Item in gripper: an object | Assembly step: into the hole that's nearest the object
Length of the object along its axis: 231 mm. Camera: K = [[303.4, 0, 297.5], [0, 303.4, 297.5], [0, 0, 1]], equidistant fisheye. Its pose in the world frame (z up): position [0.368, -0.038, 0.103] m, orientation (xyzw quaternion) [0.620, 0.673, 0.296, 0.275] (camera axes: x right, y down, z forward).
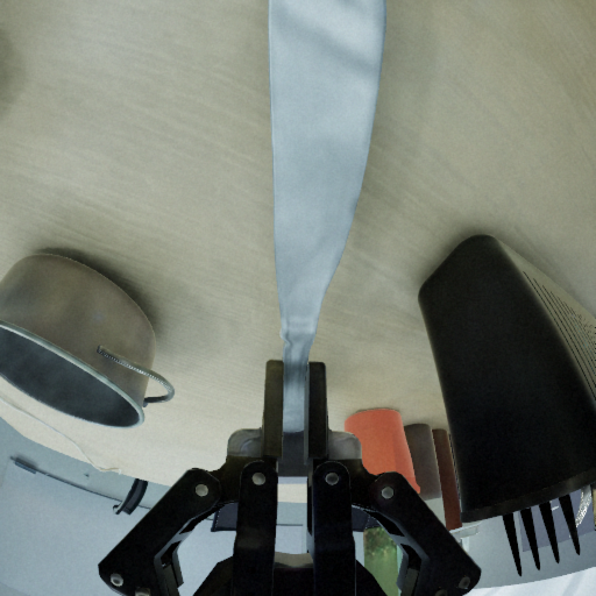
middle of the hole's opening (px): [298, 433]
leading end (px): [290, 430]
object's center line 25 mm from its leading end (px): [291, 417]
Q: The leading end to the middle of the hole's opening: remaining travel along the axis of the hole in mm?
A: Hard to tell from this far: probably 0 to 15 mm. A closer look would settle it.
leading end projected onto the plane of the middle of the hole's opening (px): [290, 432]
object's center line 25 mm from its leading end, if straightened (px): [292, 418]
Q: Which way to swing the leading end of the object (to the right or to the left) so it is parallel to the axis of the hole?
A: left
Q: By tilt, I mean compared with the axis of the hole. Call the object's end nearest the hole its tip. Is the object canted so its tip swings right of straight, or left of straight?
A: Right
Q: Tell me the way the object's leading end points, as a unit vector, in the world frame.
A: [1.00, 0.03, 0.00]
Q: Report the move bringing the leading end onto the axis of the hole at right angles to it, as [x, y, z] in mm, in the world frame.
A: [0.0, 5.2, 0.7]
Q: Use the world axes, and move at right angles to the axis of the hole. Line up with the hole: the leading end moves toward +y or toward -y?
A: +y
